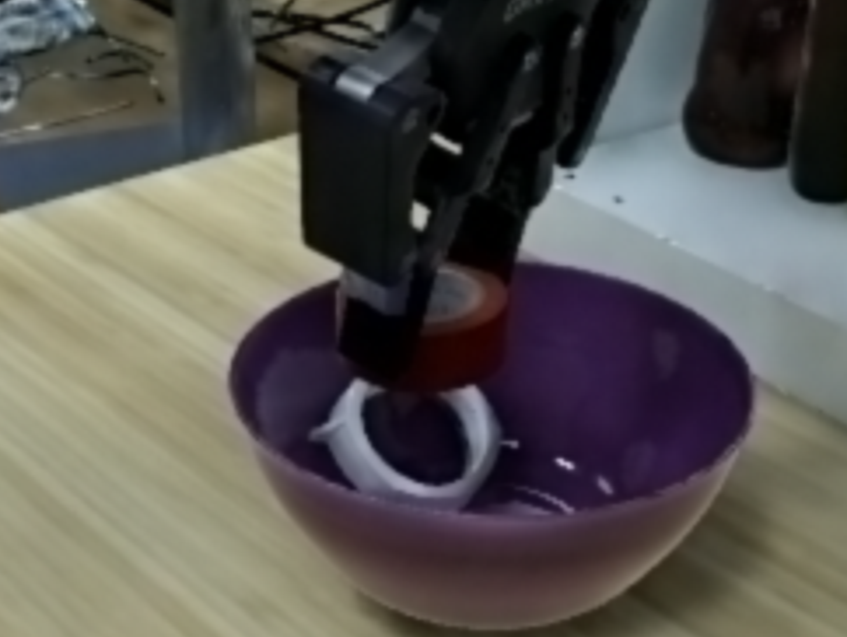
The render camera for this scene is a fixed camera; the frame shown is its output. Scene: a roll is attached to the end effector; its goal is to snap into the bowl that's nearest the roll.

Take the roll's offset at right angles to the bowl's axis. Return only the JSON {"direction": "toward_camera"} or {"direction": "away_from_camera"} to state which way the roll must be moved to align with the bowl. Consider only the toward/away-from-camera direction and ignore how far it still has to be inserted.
{"direction": "toward_camera"}
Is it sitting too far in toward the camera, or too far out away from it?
Too far out away from it
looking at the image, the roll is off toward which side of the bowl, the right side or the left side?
the left side
